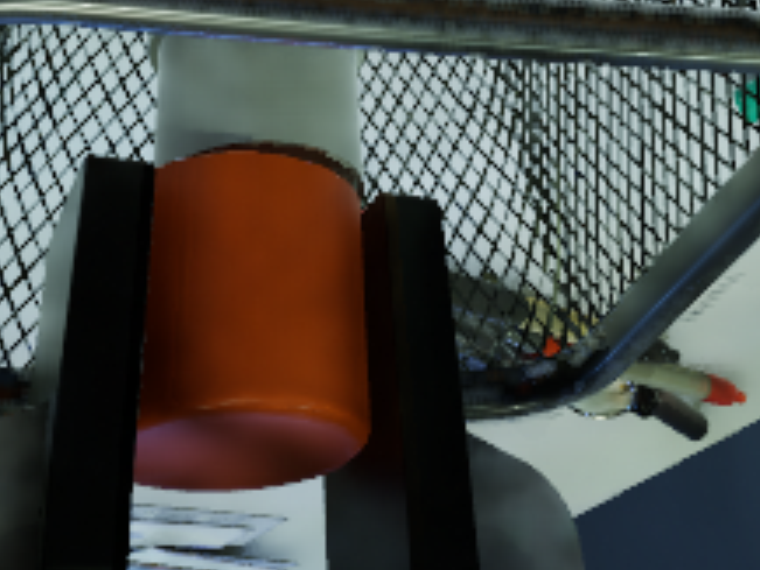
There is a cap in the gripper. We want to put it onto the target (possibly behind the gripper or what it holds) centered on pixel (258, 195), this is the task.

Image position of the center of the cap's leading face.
(236, 212)
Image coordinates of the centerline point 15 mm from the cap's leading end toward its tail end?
(233, 348)
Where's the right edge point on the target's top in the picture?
(364, 191)
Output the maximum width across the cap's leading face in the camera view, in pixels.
252
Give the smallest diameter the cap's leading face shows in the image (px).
116
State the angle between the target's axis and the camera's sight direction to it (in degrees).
62
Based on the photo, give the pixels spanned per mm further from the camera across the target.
4.2
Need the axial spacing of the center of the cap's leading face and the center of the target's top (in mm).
3.1
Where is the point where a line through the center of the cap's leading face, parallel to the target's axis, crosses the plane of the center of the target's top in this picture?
(236, 187)
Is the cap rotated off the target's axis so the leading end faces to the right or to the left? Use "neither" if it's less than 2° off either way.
neither
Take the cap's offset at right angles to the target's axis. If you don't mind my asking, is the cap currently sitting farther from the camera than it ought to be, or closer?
closer
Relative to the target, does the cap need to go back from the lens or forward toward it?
Back from the lens, 2.0 mm.
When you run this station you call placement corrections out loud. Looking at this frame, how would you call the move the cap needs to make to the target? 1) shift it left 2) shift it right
2
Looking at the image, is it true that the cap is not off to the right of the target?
Yes
